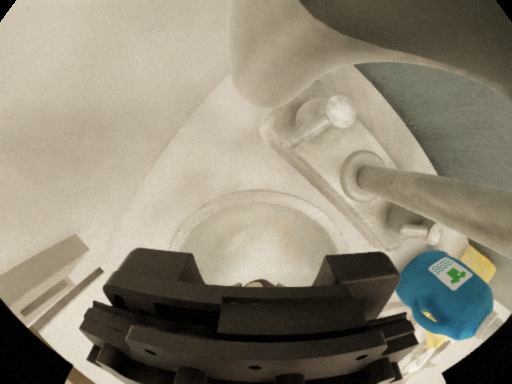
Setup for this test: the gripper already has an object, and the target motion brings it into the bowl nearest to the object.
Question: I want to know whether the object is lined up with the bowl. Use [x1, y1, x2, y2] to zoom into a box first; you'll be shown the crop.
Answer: [100, 74, 410, 384]
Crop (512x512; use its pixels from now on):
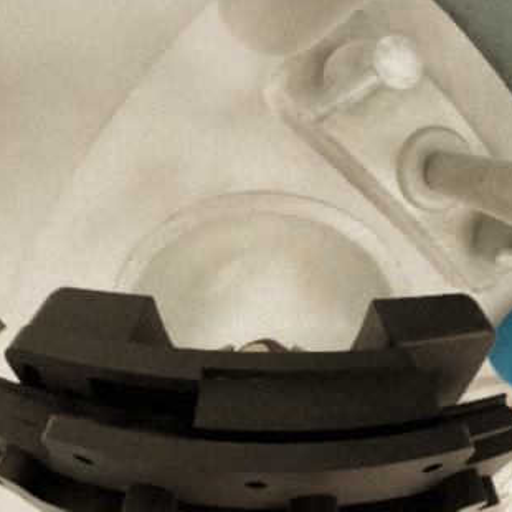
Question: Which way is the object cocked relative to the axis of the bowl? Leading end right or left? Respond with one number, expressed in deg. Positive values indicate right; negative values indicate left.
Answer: 1
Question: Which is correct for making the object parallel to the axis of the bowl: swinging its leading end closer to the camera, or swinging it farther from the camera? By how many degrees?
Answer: Closer, 9°
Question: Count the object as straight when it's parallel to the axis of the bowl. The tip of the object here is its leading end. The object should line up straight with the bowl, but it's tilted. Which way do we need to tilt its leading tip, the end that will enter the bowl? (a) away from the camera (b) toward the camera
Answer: b
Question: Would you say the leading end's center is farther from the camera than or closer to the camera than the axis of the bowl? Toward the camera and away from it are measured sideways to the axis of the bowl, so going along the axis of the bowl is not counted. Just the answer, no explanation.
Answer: Farther
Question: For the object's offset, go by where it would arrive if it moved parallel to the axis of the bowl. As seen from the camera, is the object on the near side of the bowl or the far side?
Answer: far
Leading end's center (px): (265, 365)
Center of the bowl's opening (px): (261, 349)
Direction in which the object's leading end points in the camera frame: [0.02, -0.03, 1.00]
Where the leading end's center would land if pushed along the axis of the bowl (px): (265, 360)
